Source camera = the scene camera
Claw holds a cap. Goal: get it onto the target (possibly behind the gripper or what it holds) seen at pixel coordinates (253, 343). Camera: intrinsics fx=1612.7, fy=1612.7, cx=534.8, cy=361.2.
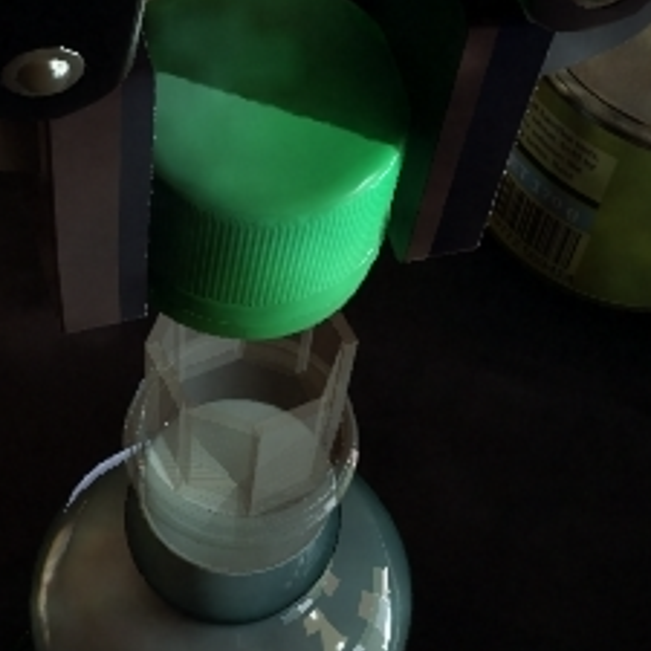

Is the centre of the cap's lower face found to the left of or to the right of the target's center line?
Left
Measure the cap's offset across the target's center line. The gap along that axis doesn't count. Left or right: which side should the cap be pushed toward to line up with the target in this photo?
right
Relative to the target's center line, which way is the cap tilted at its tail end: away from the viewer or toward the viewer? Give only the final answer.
Toward
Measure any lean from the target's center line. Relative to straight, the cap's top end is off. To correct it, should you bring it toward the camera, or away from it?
away
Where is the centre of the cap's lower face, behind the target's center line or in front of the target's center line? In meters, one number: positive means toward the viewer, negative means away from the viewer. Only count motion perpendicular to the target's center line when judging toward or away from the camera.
-0.0058
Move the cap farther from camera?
No
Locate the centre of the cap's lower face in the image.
(244, 221)
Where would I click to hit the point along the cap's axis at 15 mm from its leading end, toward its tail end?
(255, 134)
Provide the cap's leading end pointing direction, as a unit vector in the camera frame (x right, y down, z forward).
[-0.22, 0.41, 0.88]
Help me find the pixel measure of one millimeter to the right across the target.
10.3
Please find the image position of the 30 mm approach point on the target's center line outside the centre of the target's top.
(272, 162)
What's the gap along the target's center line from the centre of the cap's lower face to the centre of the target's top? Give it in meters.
0.0125 m
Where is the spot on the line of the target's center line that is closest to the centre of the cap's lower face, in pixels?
(260, 275)
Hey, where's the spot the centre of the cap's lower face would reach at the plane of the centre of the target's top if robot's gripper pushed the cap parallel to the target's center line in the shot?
(238, 291)
